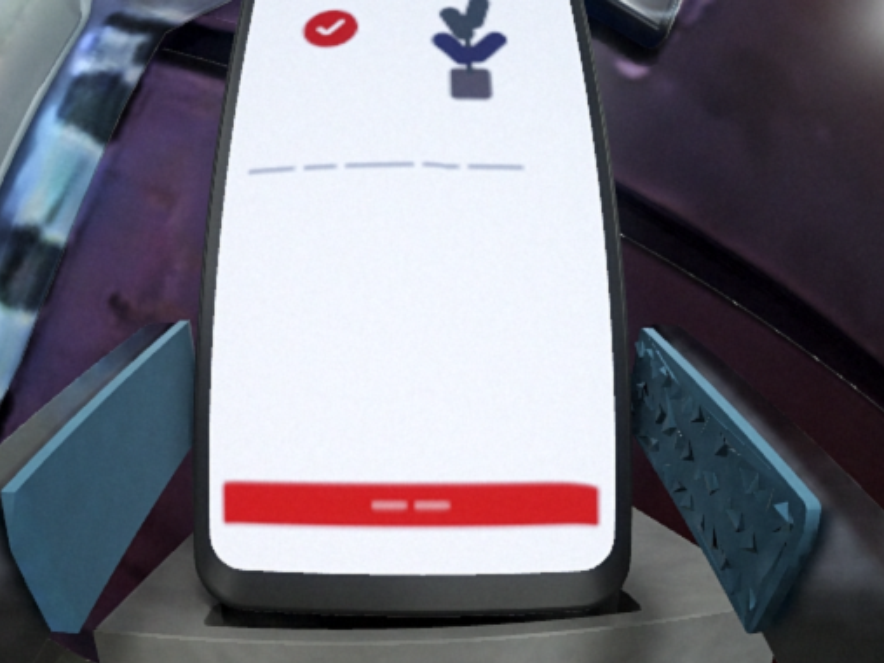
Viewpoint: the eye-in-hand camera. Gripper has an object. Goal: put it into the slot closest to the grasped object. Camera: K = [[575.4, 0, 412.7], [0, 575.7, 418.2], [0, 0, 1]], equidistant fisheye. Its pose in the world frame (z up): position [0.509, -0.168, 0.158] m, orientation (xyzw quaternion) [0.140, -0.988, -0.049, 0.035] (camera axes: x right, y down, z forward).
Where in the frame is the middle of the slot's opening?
[426, 613]
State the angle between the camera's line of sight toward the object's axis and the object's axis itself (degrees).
74°
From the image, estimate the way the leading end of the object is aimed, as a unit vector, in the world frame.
[-0.27, 0.95, 0.17]
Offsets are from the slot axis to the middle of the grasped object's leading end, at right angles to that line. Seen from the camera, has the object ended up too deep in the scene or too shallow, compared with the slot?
Too shallow
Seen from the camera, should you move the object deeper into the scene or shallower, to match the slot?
Deeper
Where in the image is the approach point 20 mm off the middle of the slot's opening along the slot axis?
[426, 502]
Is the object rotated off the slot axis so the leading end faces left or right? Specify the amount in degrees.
0°
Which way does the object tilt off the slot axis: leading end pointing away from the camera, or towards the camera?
towards
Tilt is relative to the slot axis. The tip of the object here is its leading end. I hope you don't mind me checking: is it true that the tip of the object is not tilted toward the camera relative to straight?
No
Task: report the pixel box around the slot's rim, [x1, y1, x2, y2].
[200, 586, 644, 625]
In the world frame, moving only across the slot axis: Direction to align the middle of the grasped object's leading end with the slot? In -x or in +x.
-x
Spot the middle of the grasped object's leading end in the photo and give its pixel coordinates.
[411, 612]
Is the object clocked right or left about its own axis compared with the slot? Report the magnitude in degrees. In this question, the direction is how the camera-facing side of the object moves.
left, 4°
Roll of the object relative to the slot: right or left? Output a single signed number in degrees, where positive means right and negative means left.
-4
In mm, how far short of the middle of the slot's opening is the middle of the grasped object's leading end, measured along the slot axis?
1 mm
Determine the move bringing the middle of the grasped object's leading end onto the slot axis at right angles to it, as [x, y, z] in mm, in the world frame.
[-2.6, -0.8, -1.5]
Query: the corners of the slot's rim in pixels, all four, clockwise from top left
[217, 599], [620, 586], [644, 610], [200, 625]
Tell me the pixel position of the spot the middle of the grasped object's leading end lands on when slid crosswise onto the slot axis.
[426, 608]
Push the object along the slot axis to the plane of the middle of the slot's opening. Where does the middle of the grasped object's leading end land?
[411, 617]
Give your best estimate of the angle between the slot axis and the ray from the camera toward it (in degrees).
64°
